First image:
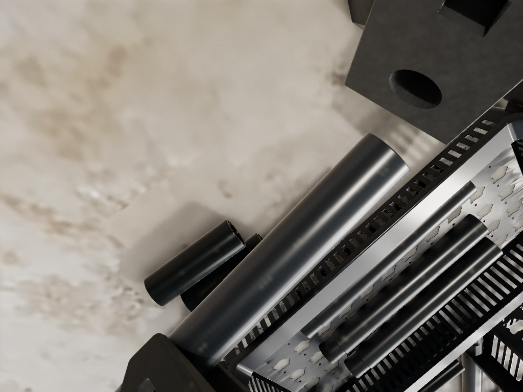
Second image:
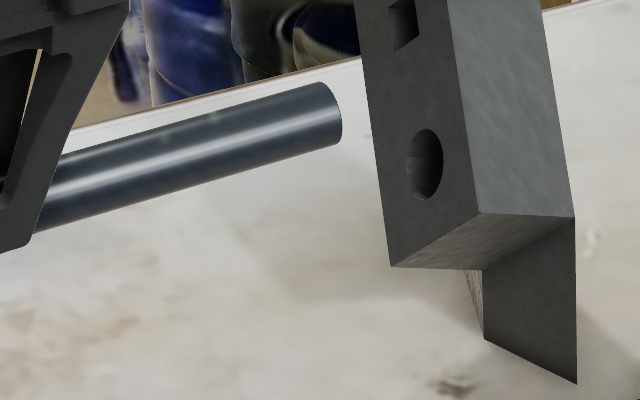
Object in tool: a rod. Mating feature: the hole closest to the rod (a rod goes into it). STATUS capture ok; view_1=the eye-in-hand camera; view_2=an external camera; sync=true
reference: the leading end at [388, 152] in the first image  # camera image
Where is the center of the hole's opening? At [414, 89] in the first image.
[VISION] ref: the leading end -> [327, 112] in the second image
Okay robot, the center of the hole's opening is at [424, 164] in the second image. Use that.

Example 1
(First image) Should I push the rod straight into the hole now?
No. Swing the rod's tail end 11.9° right and 15.0° closer to the camera, pivoting on its leading end. Move the rod 4 mm left and 12 mm farther from the camera. Then push it straight in.
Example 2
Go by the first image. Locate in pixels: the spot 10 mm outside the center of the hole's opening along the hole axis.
[400, 112]
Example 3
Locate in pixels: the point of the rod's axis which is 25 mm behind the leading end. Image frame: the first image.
[329, 211]
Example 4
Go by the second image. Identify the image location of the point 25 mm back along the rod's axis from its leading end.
[242, 137]
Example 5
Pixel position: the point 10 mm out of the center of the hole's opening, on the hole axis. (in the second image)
[392, 162]
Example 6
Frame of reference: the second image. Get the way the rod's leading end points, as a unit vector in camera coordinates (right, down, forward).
[0.88, -0.27, 0.39]
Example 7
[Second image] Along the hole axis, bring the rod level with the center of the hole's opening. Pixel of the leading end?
[424, 119]
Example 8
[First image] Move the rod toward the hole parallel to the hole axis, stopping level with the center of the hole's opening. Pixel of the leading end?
[436, 77]
